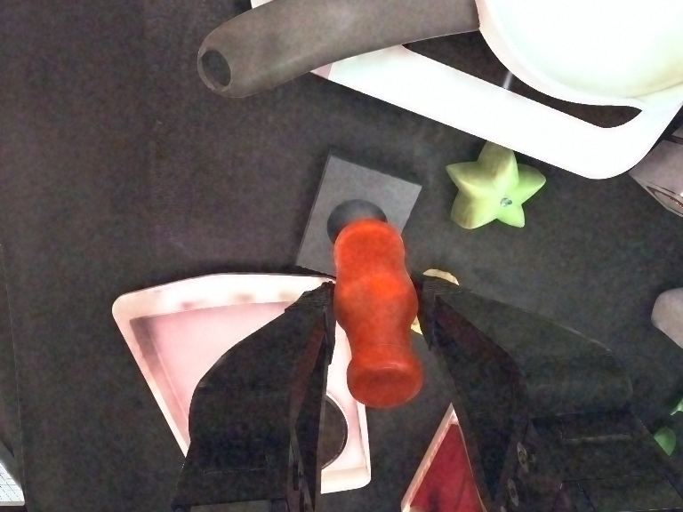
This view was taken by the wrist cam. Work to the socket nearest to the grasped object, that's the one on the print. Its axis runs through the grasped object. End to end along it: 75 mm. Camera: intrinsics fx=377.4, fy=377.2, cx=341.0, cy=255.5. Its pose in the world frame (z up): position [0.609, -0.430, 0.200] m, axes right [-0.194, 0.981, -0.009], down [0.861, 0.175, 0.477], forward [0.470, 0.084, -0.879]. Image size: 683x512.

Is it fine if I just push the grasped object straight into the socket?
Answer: No. Tilt the grasped object's tail end 4 degrees towards the camera, pivoting on its leading end. Shift the grasped object 4 mm left and 4 mm away from the camera. Then push it straight in.

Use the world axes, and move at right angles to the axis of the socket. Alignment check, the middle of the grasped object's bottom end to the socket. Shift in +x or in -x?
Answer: +x

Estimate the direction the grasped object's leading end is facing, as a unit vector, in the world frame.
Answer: [-0.06, -0.03, -1.00]

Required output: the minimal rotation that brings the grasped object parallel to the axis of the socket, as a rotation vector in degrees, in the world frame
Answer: [2, -3, 0]
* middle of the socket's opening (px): (357, 227)
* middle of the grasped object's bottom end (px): (368, 247)
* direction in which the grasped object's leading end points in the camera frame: [-0.01, -0.53, 0.85]
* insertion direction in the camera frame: [0.01, -0.48, 0.88]
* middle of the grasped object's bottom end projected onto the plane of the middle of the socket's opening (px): (365, 220)
